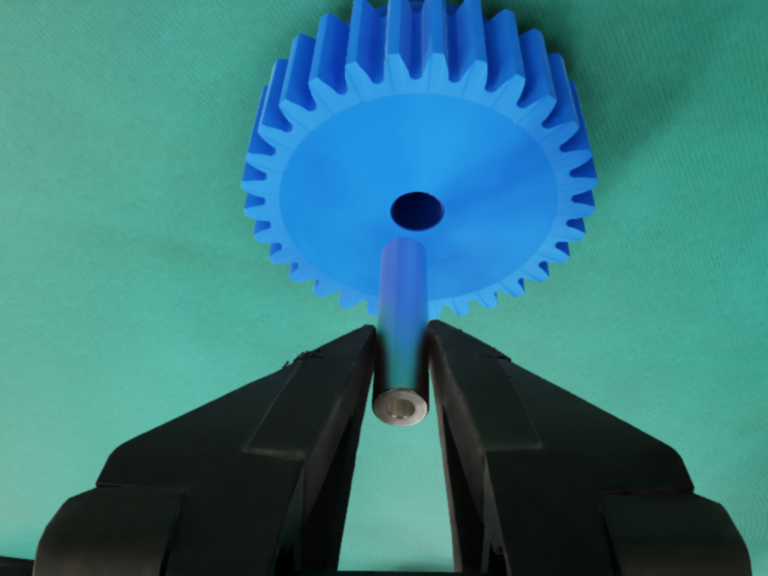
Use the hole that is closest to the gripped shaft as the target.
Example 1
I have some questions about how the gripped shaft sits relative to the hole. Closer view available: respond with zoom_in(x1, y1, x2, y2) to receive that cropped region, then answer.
zoom_in(210, 140, 530, 460)
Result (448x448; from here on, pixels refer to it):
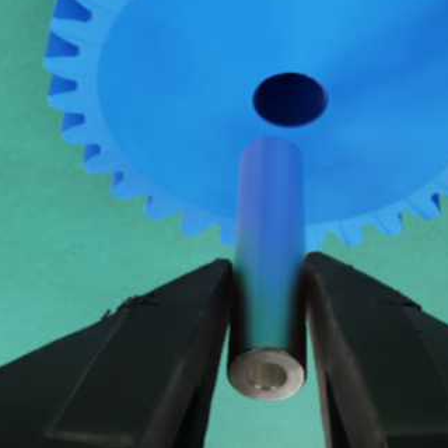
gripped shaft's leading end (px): (272, 160)
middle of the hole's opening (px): (290, 101)
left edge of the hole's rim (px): (254, 100)
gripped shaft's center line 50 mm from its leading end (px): (267, 359)
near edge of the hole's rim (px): (290, 74)
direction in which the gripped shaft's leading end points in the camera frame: [0.04, -0.64, 0.77]
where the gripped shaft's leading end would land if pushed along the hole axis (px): (273, 107)
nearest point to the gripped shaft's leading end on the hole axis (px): (289, 154)

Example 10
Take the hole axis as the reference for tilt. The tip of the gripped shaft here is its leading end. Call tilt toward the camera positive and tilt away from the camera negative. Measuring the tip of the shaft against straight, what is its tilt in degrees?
-9°

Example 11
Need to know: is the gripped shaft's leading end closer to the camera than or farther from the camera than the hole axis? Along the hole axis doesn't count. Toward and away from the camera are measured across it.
farther

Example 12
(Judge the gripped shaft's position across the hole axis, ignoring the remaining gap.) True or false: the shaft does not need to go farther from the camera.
True
